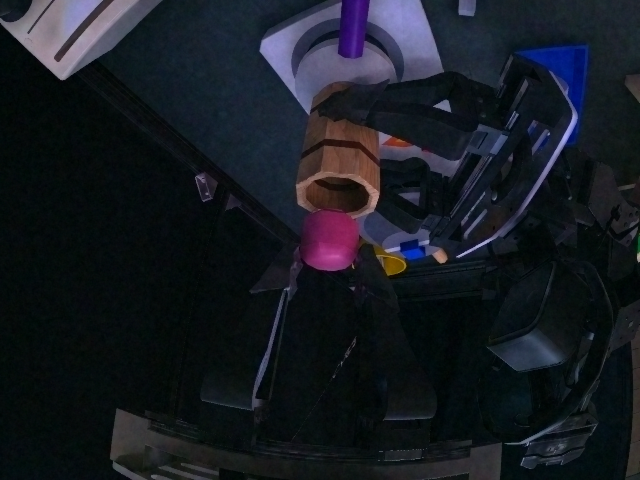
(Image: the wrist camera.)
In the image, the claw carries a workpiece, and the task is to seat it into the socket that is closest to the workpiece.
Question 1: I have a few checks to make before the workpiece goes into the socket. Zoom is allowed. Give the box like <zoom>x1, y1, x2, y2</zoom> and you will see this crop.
<zoom>270, 150, 400, 280</zoom>
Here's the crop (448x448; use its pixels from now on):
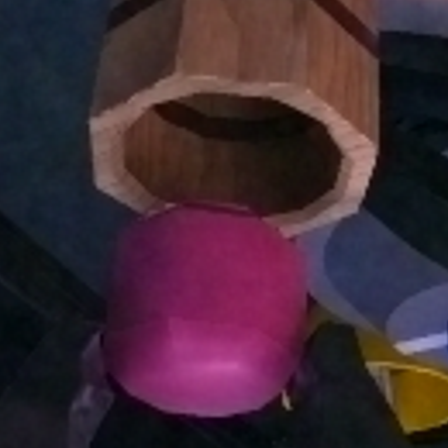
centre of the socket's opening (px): [229, 168]
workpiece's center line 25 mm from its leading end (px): [197, 392]
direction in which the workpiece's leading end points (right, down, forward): [0.10, -0.90, 0.43]
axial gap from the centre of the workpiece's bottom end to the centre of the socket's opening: 10 mm
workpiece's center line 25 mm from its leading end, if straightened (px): [196, 391]
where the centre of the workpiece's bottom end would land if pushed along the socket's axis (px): [216, 176]
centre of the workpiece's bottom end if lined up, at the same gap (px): [224, 226]
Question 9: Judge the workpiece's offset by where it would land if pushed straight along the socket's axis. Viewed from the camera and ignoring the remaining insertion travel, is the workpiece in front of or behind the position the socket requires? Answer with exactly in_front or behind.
behind
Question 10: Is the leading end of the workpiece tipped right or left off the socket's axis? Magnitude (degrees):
left, 0.2°
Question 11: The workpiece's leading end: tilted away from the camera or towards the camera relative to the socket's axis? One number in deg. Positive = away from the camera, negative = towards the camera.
-0.9
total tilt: 1.0°
